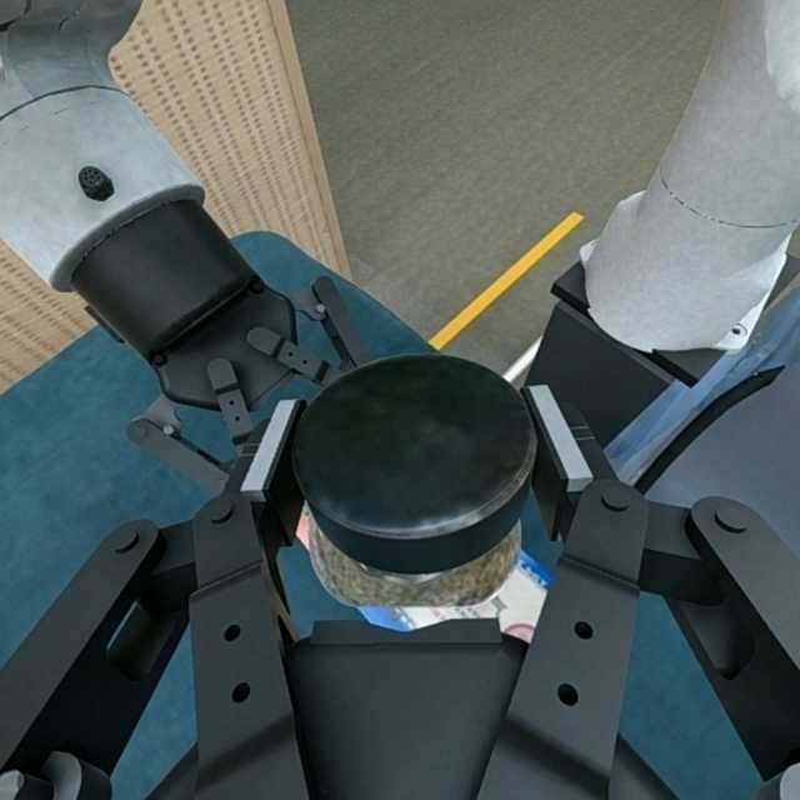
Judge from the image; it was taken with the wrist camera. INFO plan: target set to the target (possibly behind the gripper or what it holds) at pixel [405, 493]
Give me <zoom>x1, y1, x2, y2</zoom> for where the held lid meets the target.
<zoom>220, 290, 590, 660</zoom>
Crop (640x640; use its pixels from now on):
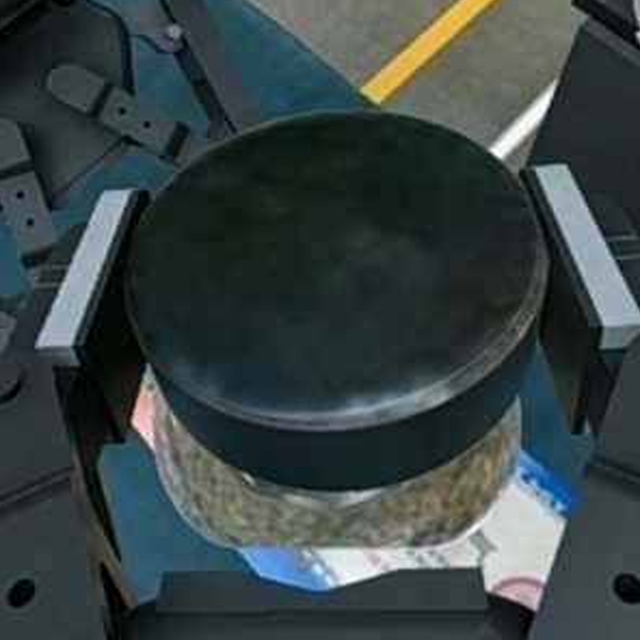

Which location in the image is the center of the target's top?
(321, 351)

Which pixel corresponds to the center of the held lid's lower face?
(340, 312)

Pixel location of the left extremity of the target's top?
(177, 354)

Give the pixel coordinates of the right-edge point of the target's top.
(469, 349)

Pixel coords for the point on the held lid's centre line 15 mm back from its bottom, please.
(332, 254)

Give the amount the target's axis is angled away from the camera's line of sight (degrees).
15°

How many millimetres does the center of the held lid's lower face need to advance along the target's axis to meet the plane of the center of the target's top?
Hard to tell when looking along the axis: probably 12 to 28 mm. A side view would help.

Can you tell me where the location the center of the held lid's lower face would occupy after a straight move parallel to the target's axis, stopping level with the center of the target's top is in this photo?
(344, 345)

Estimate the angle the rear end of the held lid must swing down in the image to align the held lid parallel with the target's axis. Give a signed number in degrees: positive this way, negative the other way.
+21

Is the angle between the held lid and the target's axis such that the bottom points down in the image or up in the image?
Down

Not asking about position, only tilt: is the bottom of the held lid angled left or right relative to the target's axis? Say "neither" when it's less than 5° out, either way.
neither

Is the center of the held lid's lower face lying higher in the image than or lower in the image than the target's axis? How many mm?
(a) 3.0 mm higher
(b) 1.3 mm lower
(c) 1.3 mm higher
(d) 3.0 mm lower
c

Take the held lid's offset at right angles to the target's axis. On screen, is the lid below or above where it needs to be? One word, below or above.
above

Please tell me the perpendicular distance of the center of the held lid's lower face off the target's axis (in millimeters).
4.7 mm
